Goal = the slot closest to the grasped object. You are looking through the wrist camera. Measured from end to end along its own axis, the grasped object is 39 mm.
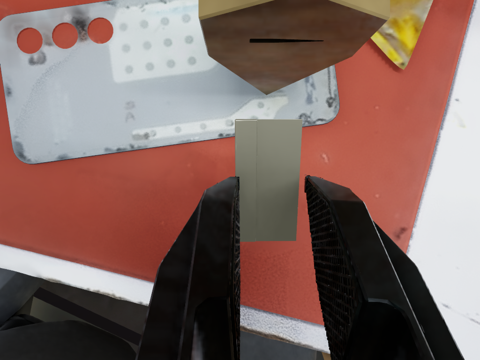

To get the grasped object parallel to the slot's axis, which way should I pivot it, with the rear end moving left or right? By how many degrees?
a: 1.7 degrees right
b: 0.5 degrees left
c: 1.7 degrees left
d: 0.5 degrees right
a
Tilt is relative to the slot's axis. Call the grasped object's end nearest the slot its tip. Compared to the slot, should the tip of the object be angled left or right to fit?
Left.
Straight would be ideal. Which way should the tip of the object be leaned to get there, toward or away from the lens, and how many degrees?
Away from the lens, 16.5°
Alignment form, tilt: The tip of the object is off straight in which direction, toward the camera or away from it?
The tip is off straight by 16.5° toward the camera.
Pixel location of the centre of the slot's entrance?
[286, 40]
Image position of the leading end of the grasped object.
[268, 119]
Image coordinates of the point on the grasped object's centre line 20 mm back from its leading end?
[267, 185]
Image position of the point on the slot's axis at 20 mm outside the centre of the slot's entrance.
[286, 111]
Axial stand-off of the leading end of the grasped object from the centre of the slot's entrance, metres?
0.0222 m
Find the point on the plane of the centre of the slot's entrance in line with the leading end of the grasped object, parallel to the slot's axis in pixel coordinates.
[268, 41]
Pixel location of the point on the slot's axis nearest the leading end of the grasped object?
[286, 118]
